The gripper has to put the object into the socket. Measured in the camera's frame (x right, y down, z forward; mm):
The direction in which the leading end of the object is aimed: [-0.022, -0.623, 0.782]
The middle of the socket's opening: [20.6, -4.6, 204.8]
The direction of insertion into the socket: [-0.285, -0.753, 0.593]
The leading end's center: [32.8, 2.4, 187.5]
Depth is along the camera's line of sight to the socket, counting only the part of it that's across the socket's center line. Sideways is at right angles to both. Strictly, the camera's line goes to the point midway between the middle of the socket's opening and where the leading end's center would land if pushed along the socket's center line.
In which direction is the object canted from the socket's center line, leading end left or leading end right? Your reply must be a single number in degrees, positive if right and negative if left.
9
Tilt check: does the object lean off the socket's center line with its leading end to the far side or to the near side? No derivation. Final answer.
far side
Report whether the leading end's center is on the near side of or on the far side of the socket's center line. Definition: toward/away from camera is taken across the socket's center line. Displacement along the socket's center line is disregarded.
near side
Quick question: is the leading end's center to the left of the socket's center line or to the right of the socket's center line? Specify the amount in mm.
10 mm right
